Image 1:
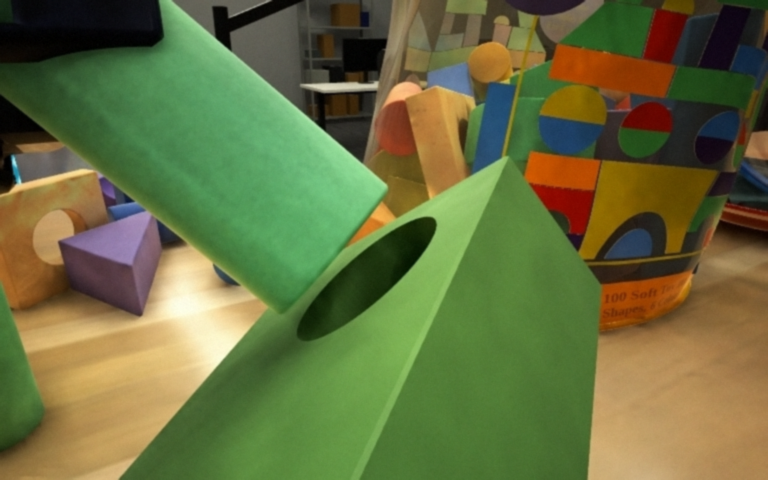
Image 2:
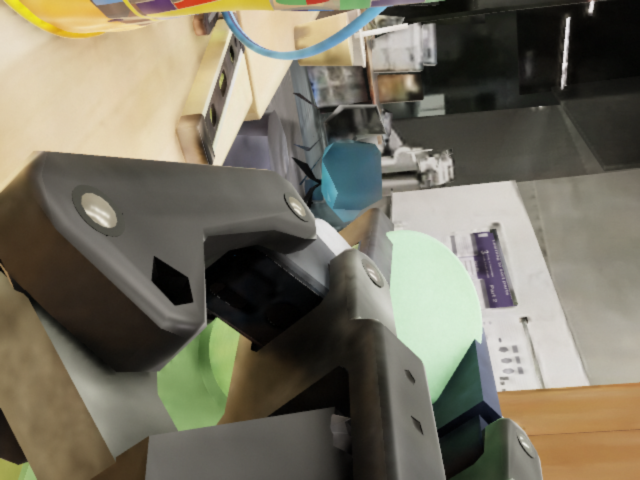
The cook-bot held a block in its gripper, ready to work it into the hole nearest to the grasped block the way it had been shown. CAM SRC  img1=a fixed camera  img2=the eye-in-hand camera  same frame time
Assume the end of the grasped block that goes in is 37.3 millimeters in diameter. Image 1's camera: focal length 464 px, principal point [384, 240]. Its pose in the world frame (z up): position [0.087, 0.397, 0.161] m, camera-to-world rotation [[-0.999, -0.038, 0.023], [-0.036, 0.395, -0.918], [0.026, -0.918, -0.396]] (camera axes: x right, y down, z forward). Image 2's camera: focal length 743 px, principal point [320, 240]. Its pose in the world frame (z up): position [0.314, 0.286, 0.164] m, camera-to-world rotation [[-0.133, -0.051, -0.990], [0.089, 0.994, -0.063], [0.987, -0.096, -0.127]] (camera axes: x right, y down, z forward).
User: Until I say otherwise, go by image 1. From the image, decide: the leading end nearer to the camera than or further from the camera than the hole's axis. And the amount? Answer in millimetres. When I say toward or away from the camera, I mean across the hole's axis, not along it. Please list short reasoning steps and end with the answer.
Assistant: Image 1: leading end at [336, 251], hole at [364, 274]
Image 2: leading end at [267, 350], hole at [255, 352]
Let g be the gap along the axis, d the offset away from image 1's camera, and s the offset to the right in image 1
s ≈ -1.4 mm
In image 1 it looks 8.2 mm out along the axis: 0.97 g + 0.26 d = 8.2
In image 2 it looks -0.4 mm across the axis (down is positive): -0.91 d - 0.41 s = -0.4
Solving: g = 8.2 mm, d = 1.1 mm
So: 1.1 mm further
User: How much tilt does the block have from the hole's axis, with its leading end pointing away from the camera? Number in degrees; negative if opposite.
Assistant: -7
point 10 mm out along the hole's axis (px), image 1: [336, 241]
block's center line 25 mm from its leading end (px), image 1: [248, 177]
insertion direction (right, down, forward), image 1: [0.62, 0.75, 0.23]
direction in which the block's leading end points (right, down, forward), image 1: [0.75, 0.65, 0.11]
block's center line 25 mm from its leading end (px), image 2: [308, 341]
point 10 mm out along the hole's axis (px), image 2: [275, 350]
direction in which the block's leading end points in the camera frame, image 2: [-0.50, 0.22, 0.84]
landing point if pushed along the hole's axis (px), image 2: [250, 352]
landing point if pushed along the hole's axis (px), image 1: [359, 277]
